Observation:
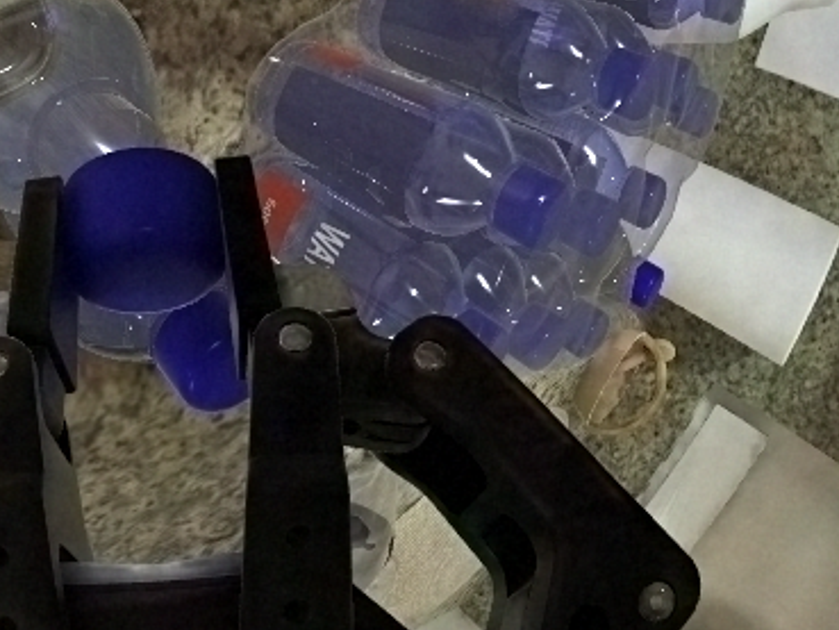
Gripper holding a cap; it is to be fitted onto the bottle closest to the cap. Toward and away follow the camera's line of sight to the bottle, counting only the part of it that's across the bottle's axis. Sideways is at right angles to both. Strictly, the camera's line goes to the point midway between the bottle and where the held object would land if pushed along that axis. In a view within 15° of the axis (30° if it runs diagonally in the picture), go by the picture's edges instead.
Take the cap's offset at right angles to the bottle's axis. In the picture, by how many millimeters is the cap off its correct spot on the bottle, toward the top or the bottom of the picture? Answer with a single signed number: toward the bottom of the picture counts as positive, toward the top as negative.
+0.8 mm

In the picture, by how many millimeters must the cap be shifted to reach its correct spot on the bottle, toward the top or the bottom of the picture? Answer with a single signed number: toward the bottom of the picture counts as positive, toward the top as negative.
-0.8 mm

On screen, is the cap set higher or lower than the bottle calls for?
lower

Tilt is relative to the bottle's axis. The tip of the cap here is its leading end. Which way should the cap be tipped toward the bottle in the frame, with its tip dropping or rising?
dropping

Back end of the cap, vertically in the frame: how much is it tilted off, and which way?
32°, down

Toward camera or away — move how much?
2.0 mm toward the camera.
